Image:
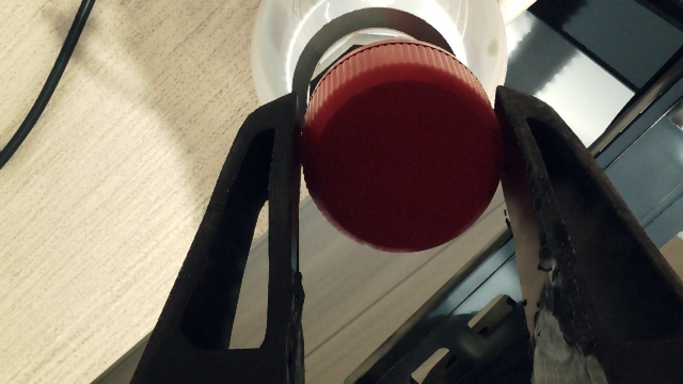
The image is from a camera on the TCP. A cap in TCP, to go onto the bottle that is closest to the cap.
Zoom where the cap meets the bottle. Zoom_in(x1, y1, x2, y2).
zoom_in(230, 0, 560, 330)
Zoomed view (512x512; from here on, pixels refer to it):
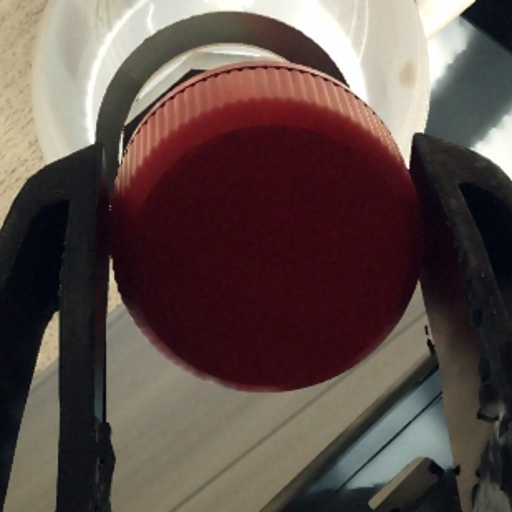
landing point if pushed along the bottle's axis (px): x=257, y=188

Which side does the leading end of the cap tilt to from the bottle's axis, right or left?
left

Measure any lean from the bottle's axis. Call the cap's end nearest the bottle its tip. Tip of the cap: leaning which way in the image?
Left

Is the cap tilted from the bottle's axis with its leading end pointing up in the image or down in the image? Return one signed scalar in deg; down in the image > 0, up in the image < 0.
-3

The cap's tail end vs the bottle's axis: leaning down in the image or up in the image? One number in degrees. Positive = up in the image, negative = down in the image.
-3
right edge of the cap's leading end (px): x=403, y=204

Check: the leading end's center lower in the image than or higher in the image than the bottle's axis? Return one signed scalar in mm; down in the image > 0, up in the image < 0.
1.1
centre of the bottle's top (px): x=226, y=178
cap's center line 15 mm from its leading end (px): x=267, y=253
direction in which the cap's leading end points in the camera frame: [0.01, -0.39, 0.92]
